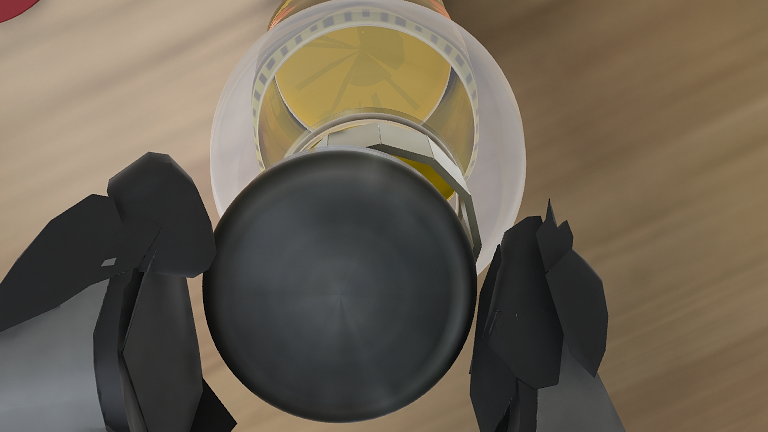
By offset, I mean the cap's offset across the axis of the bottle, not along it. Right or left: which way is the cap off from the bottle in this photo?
It's off to the left.
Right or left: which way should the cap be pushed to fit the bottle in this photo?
It should be pushed to the right.
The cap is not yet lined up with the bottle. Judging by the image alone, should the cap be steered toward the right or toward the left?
Toward the right
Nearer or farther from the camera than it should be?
farther
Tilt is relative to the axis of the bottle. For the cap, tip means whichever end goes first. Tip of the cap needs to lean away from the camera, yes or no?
No
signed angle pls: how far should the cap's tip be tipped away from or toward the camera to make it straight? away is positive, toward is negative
-12°
